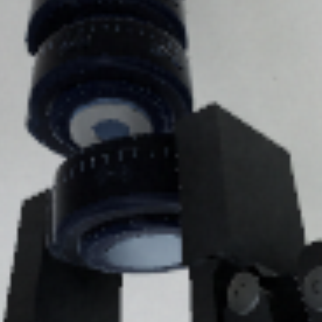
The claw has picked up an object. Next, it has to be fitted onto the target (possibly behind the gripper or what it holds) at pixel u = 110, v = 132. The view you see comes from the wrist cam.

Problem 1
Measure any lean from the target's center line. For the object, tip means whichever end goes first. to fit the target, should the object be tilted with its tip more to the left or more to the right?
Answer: right
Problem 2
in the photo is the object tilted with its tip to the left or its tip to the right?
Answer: left
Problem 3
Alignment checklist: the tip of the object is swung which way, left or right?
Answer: left
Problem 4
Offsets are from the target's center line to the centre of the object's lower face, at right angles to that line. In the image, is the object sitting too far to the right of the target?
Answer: Yes
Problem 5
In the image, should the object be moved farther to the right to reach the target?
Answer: No
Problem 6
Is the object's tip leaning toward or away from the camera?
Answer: It's leaning toward the camera.
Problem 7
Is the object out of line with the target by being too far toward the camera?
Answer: Yes
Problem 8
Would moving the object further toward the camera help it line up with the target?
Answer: No
